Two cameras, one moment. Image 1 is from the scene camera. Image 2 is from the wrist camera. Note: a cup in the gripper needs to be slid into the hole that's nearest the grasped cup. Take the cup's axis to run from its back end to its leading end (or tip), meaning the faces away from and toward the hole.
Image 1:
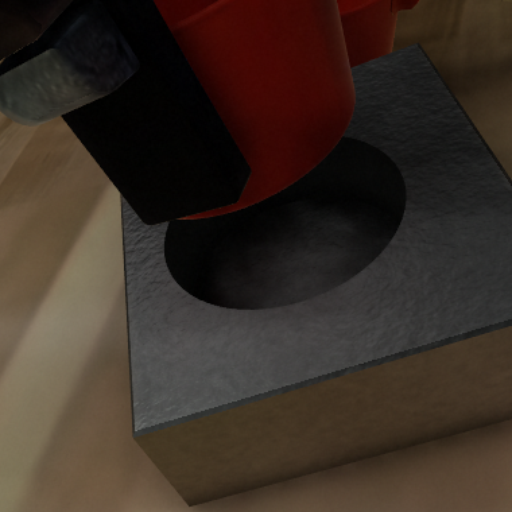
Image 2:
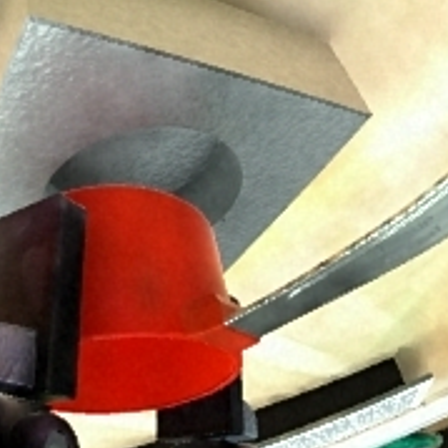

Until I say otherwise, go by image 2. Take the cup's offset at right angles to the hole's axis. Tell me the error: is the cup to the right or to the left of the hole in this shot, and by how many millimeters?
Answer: To the left, 10.9 millimeters
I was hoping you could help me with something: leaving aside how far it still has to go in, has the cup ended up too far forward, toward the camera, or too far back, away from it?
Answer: forward
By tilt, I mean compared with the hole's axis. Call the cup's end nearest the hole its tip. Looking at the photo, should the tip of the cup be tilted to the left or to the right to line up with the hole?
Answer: To the left.
